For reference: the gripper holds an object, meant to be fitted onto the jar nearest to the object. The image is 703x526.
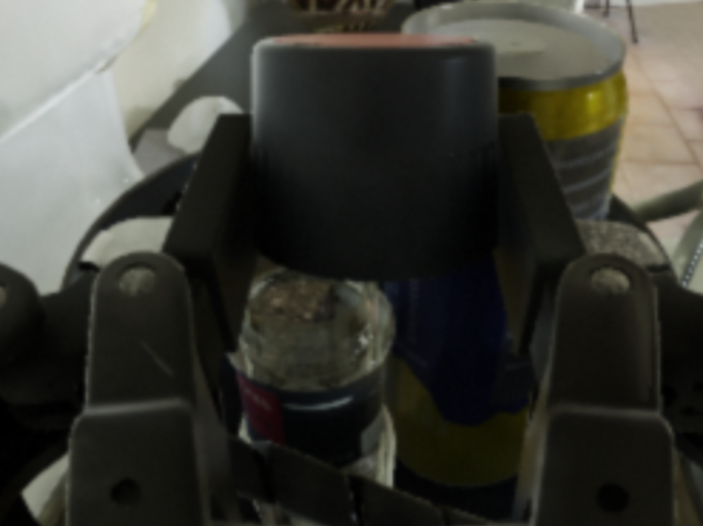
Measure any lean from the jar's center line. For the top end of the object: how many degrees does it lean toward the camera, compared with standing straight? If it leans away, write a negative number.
-17°
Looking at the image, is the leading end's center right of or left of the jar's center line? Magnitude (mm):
right, 14 mm
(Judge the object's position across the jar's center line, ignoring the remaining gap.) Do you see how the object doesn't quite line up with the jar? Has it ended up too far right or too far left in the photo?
It's ended up too far right.
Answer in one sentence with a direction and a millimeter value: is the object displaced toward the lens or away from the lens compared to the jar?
It is displaced 18 mm toward the lens.
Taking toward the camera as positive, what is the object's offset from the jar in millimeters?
18 mm
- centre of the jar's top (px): (303, 279)
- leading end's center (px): (375, 231)
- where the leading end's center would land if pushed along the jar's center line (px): (374, 336)
